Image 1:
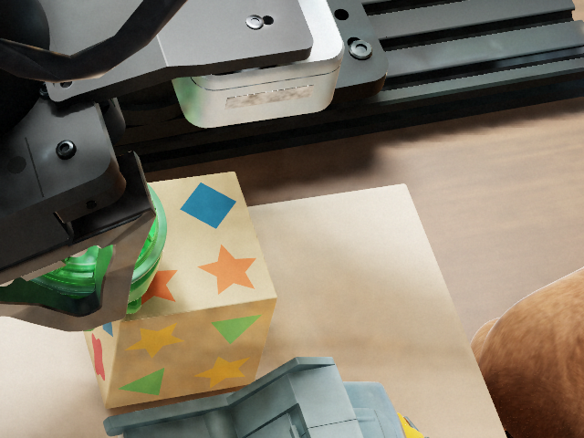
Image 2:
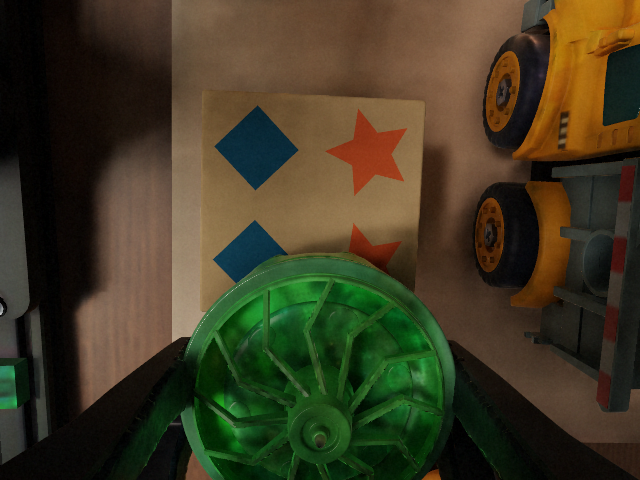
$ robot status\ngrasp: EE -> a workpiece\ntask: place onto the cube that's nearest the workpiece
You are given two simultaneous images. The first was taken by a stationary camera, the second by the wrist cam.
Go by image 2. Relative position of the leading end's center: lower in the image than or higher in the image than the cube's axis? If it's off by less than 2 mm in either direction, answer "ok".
Lower
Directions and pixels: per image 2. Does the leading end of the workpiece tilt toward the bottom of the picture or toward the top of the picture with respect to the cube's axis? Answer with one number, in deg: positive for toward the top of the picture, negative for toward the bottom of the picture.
1
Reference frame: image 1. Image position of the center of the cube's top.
(179, 242)
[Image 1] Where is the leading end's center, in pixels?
(75, 264)
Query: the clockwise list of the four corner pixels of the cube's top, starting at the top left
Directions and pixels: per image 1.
(81, 189), (235, 168), (279, 296), (120, 321)
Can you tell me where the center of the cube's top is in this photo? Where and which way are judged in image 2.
(311, 207)
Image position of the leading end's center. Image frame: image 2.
(317, 354)
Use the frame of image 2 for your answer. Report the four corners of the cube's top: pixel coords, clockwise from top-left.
(199, 87), (429, 98), (415, 320), (197, 313)
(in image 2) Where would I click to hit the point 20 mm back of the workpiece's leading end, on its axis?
(318, 393)
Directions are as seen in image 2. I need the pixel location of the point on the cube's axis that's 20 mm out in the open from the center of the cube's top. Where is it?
(313, 211)
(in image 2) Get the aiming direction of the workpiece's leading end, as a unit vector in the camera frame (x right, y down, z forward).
[-0.02, -0.12, 0.99]
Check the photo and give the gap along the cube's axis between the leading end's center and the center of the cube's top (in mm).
0.5
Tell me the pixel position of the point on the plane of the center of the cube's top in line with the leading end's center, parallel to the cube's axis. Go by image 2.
(317, 353)
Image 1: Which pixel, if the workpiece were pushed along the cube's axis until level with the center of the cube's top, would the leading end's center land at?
(75, 265)
